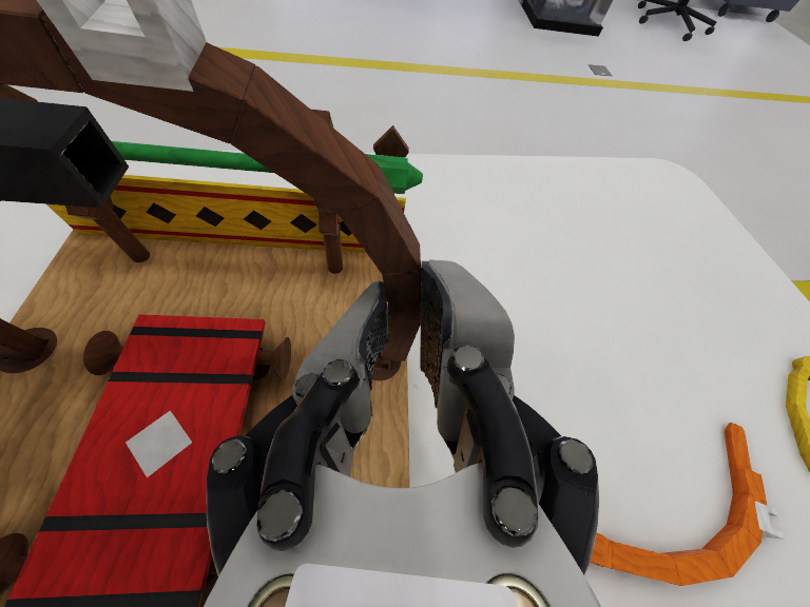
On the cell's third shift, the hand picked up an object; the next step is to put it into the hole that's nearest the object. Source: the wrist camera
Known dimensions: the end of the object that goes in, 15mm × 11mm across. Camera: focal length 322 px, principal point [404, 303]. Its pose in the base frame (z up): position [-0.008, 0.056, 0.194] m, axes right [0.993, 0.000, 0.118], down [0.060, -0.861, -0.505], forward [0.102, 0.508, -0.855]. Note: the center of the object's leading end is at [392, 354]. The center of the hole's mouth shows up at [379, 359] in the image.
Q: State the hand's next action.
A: Tilt the object's back end 4° away from the camera, pivoting on its bottom. Shift the object 7.7 mm left and 2.3 mm toward the camera. Then push it straight in.
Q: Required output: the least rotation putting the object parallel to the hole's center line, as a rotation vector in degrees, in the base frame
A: [-4, 0, 0]
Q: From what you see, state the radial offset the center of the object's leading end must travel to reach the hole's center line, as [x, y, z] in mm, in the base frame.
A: [-7.9, -1.2, 0.0]
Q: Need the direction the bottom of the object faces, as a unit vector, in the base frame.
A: [0.00, 0.06, -1.00]
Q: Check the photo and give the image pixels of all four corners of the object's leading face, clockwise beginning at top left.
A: [382, 346], [403, 347], [403, 361], [381, 361]
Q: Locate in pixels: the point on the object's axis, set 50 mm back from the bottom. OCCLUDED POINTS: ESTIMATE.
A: [401, 322]
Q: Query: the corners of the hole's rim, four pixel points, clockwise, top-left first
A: [367, 350], [391, 350], [391, 368], [366, 367]
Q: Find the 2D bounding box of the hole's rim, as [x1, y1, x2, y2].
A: [366, 350, 391, 368]
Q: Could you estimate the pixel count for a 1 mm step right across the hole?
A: 1.6
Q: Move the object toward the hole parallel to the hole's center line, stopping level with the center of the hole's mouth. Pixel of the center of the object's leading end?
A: [391, 358]
